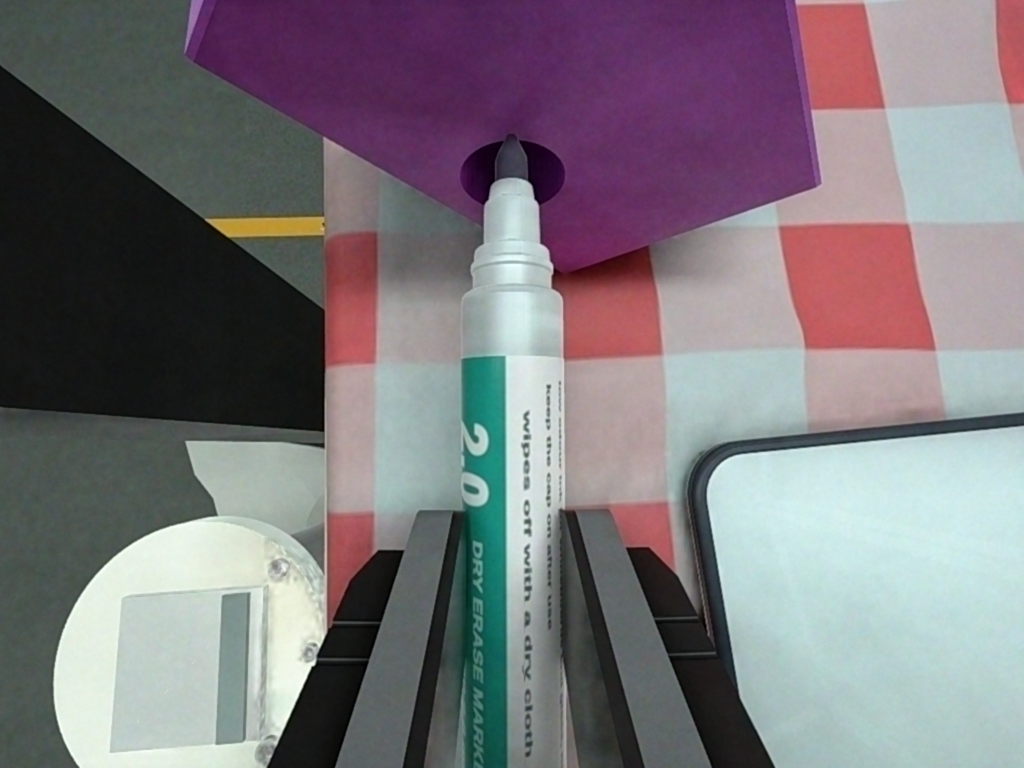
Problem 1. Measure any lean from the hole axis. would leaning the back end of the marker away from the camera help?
no
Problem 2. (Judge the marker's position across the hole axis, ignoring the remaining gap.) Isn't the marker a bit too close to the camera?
Yes
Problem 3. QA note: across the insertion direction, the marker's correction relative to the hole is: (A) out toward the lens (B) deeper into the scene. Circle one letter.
B
